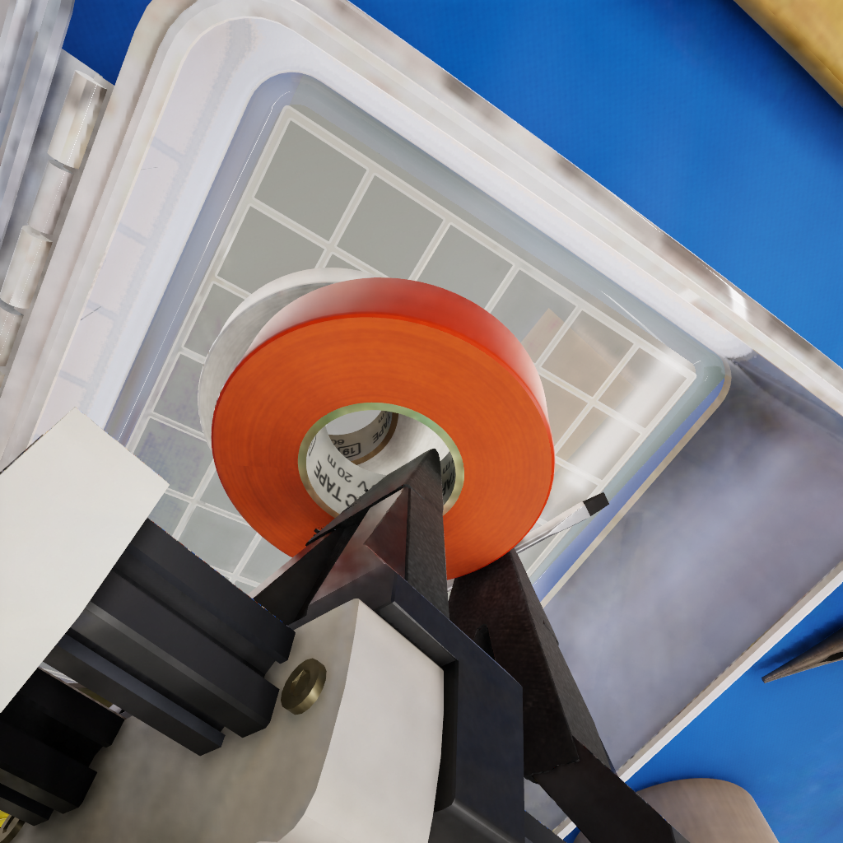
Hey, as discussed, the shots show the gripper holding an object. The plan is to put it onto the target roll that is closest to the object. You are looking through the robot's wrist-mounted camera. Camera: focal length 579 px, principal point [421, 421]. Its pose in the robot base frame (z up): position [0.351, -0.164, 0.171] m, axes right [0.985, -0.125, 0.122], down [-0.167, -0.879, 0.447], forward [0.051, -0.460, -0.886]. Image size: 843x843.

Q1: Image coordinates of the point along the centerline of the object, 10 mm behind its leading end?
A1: [385, 448]
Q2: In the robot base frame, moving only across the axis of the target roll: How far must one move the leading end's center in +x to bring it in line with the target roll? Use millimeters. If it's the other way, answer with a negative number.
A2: -14.8
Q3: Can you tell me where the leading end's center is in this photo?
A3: [390, 424]
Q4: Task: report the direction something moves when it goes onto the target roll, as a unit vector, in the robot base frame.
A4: [0.00, 0.00, -1.00]
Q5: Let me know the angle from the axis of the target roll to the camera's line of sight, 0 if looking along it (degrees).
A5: 26
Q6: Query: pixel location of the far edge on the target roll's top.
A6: [344, 522]
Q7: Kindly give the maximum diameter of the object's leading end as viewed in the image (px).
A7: 310
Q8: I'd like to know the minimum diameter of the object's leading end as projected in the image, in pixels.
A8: 254
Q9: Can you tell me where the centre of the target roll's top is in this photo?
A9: [335, 413]
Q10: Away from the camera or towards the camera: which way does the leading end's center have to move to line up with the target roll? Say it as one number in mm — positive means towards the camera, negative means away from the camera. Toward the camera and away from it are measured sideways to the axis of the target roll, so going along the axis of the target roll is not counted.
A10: -6.9
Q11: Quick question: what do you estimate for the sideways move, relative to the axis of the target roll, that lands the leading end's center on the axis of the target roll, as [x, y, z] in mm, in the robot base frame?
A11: [-14.8, -5.2, 0.0]
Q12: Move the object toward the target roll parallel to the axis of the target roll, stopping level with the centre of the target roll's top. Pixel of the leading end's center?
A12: [384, 388]
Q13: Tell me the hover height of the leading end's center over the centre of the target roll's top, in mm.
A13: 21.9
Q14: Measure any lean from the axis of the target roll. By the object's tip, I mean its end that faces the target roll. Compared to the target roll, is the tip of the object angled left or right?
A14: Right.
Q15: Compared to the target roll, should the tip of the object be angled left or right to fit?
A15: Left.
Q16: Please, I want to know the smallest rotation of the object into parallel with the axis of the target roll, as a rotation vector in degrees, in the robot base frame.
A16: [-6, 12, 0]
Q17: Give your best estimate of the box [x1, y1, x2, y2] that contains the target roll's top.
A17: [197, 282, 464, 520]
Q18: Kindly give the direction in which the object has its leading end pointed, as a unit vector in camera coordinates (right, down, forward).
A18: [0.07, -0.56, 0.82]
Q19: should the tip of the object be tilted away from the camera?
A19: yes
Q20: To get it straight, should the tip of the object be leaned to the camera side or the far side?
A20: Lean it 8° to the far side.
